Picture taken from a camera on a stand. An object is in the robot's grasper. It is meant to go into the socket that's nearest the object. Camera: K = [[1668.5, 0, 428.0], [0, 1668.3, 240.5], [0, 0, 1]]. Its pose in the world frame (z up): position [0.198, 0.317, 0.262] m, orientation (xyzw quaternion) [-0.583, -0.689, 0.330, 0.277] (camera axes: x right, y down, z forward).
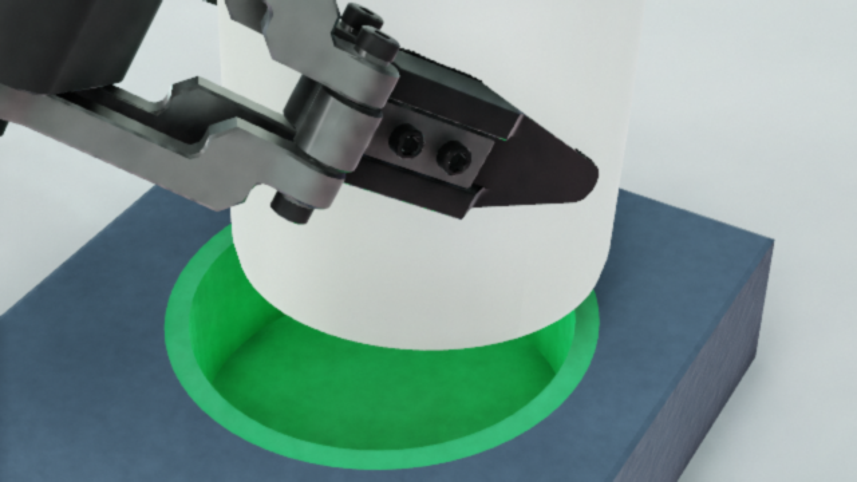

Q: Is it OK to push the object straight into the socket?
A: Not yet. Swing the object's top 2.5° left and 6.5° toward the camera, pivoting on its leading end. Shift the object 8.1 mm left and 6.5 mm toward the camera. Then guide it straight in.

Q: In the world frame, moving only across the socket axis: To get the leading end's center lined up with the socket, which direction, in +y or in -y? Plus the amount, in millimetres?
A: -y, 6.7 mm

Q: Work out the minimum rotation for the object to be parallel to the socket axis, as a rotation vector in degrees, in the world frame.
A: [1, 7, 0]

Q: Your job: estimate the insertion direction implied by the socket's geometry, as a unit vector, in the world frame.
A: [0.00, 0.00, -1.00]

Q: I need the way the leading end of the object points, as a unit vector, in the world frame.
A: [0.12, -0.02, -0.99]

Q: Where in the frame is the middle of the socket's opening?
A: x=382, y=310

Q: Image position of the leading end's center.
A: x=420, y=246

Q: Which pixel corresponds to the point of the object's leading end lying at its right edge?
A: x=602, y=249

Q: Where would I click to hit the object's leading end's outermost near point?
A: x=425, y=354

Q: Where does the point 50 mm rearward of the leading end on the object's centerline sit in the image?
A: x=430, y=22

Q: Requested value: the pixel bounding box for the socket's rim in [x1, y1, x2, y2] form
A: [189, 194, 575, 450]

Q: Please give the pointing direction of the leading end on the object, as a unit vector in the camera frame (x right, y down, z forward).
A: [-0.04, 0.84, 0.54]
